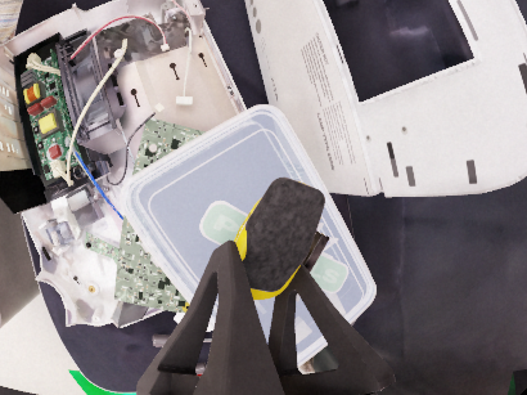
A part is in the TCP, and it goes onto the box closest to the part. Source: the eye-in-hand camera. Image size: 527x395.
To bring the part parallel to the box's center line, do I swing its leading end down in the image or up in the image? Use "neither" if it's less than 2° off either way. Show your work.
Leading end at (262,235)
20 mm back along its center line: (281,251)
If it were straight, that would be at (277,243)
The difference has a component of 9.1 px down in the image
At about 2.11 px/mm, that's 9.1 / 2.11 = 4.3 mm
Its rear end leans asin(4.3 / 20) = 12° that way, so its leading end points up in the image
So: Down

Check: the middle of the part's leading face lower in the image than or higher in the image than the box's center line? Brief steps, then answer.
Leading end at (262,235), box at (276,266)
Gap along the axis ≈ 7.6 mm
Pushed straight on, it lands at (257,232)
Its miss has a component of 36.3 px up in the image
Scale that way ≈ 1.68 px/mm
Offset = 36.3 / 1.68 = 21.6 mm
So: Higher

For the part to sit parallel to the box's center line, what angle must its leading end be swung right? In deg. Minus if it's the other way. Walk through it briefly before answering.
Leading end at (262,235)
20 mm back along its center line: (281,251)
If it were straight, that would be at (277,243)
The difference has a component of 5.3 px right
At about 2.07 px/mm, that's 5.3 / 2.07 = 2.6 mm
Its rear end leans asin(2.6 / 20) = 7° that way, so its leading end points left
So: 7

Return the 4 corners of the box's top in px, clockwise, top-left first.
(116,193), (273,101), (378,294), (275,382)

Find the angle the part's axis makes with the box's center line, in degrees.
14°

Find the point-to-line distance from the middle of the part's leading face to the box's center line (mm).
24.5 mm
